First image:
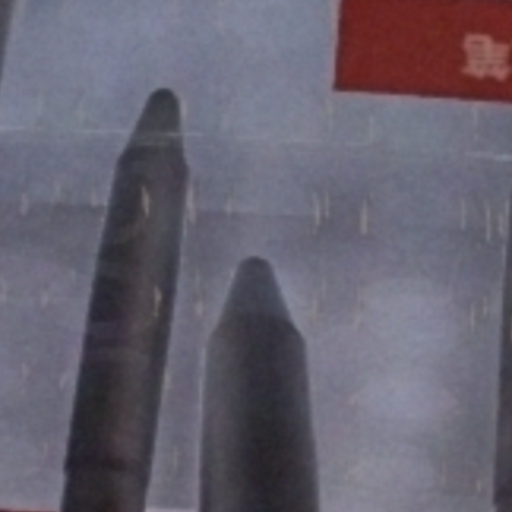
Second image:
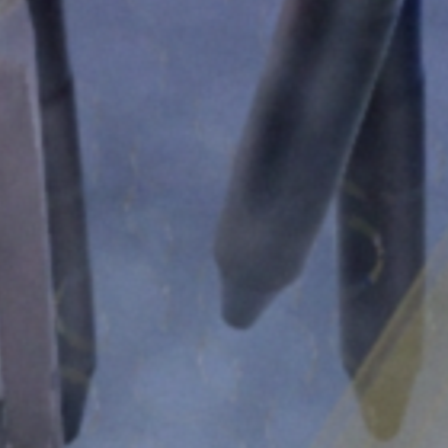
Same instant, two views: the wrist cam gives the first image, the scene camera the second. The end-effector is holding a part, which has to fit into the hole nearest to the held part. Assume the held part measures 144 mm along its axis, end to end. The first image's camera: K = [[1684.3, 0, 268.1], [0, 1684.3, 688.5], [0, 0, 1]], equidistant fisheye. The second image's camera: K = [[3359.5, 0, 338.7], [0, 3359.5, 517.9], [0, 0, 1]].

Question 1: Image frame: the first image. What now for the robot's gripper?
Swing the part's rear end 5° left and 14° to the far side, pivoting on its leading end. Move the part 2.4 mm to the near side. Then slide it straight in.
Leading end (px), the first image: [253, 264]
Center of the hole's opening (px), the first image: [253, 218]
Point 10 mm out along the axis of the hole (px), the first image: [244, 298]
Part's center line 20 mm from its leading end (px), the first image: [256, 404]
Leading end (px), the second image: [237, 319]
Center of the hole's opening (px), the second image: [258, 351]
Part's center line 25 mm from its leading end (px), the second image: [281, 185]
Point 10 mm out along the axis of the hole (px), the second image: [260, 285]
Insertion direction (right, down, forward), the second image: [-0.04, 0.65, 0.76]
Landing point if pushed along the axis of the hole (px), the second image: [236, 345]
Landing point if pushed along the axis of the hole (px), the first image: [257, 233]
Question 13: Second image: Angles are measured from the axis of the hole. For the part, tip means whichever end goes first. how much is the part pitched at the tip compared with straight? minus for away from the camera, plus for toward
-11°
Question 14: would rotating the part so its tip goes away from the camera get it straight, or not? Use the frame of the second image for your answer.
no
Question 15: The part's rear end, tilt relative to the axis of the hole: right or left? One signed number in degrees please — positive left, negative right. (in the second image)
-10
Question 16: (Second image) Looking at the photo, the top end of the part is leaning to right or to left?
right
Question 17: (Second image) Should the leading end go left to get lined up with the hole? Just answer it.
No
